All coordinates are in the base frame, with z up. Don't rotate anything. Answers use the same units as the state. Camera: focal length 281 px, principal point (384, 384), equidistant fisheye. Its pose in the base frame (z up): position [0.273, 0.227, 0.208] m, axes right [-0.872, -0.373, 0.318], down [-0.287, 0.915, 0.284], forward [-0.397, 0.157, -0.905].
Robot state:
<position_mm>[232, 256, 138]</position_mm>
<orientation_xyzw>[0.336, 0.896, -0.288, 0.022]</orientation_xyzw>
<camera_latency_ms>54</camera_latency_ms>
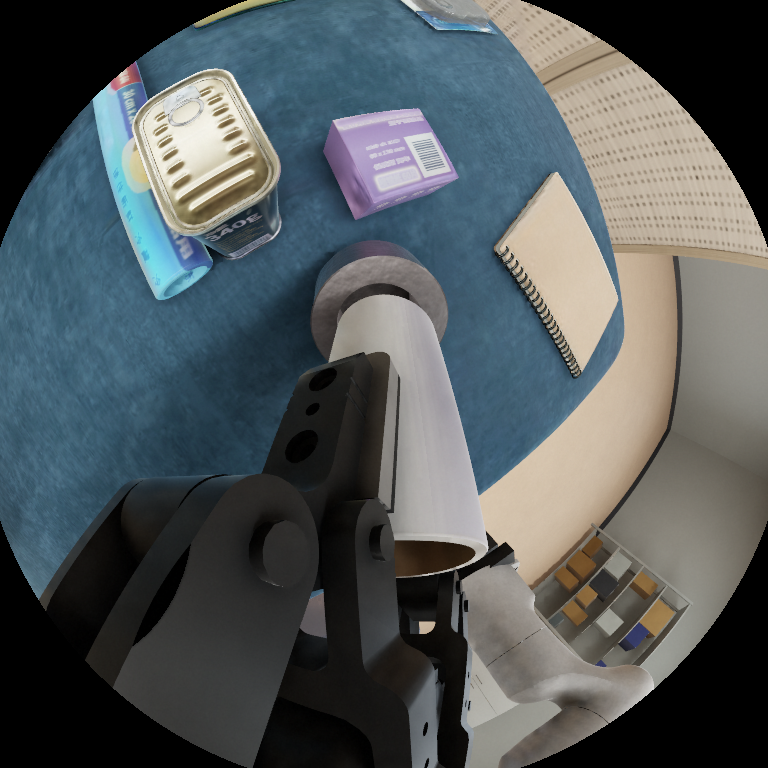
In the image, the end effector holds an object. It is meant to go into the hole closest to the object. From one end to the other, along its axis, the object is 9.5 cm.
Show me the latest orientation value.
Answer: [0.336, 0.896, -0.288, 0.022]
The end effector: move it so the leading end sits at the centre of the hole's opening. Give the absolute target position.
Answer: [228, 249, 109]
